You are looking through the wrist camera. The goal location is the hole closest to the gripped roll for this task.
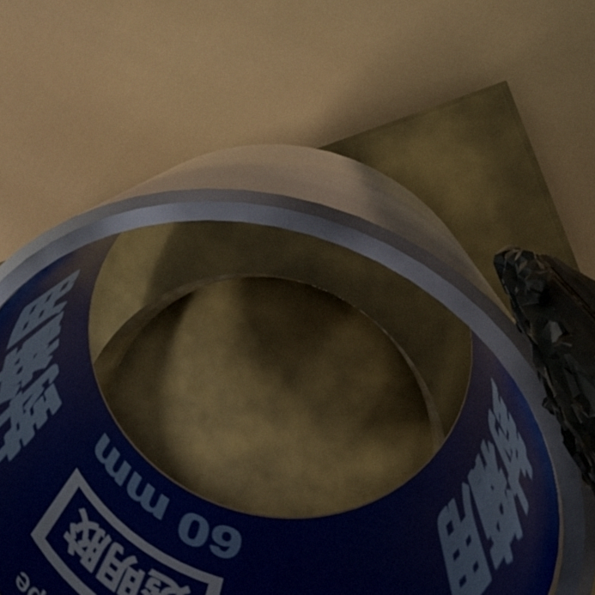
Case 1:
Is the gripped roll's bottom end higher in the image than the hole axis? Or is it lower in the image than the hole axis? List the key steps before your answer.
Leading end at (266, 352), hole at (246, 461)
Gap along the axis ≈ 13.8 mm
Pushed straight in, it lands at (273, 347)
Its miss has a component of 115.1 px toward the top of the picture
Scale that way ≈ 4.52 px/mm
Offset = 115.1 / 4.52 = 25.5 mm
Answer: Higher

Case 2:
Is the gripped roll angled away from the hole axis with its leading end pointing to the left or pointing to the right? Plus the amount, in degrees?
1° right

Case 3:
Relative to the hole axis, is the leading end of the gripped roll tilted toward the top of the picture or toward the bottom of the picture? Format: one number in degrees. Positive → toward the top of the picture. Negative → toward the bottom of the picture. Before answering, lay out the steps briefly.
Leading end at (266, 352)
50 mm back along its center line: (223, 505)
If it were straight, that would be at (225, 385)
The difference has a component of 125.1 px toward the bottom of the picture
At about 7.93 px/mm, that's 125.1 / 7.93 = 15.8 mm
Its back end leans asin(15.8 / 50) = 18° that way, so its leading end points toward the top of the picture
Answer: +18

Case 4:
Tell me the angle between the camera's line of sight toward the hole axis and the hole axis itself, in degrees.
16

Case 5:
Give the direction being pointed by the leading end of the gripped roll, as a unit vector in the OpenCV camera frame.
[0.24, -0.27, 0.93]
